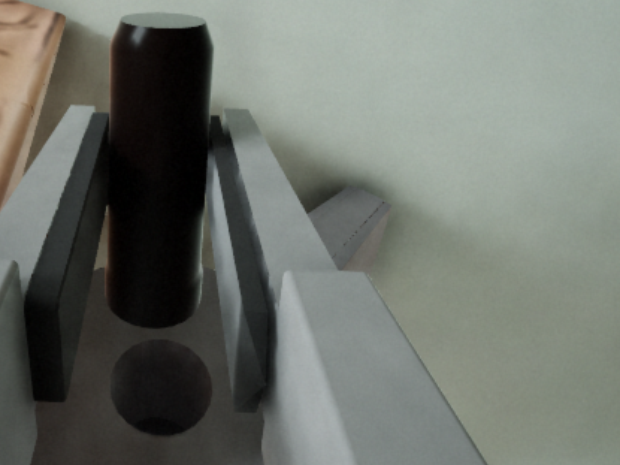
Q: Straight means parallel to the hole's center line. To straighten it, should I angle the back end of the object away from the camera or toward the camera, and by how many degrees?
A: Toward the camera, 8 degrees
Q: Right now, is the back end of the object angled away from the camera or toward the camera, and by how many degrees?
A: Away from the camera, 8 degrees
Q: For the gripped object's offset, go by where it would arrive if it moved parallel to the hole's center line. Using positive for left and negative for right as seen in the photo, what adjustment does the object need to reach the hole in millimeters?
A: -2 mm
